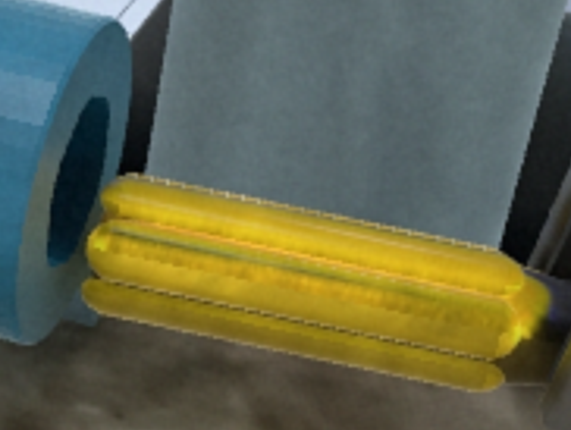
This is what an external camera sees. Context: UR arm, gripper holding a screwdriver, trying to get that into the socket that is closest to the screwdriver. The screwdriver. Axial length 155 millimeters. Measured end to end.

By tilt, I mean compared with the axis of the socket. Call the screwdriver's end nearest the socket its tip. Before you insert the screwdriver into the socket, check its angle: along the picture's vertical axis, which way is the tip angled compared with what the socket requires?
Down

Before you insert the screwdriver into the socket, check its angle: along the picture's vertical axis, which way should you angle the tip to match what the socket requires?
Up

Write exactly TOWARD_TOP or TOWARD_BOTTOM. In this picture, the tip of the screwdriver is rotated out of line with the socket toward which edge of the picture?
TOWARD_BOTTOM

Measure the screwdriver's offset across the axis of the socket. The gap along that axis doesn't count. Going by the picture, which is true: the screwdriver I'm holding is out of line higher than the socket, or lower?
lower

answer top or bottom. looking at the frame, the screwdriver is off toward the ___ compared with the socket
bottom

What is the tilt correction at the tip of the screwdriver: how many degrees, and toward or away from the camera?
6.2° away from the camera

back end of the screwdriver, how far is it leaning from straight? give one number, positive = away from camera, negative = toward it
+6.2°

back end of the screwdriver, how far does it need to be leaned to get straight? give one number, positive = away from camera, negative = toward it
-6.2°

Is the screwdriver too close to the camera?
No.

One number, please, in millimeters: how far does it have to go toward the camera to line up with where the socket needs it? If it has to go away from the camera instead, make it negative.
+9 mm

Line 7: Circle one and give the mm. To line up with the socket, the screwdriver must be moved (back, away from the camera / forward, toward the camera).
Forward, toward the camera, 9 mm
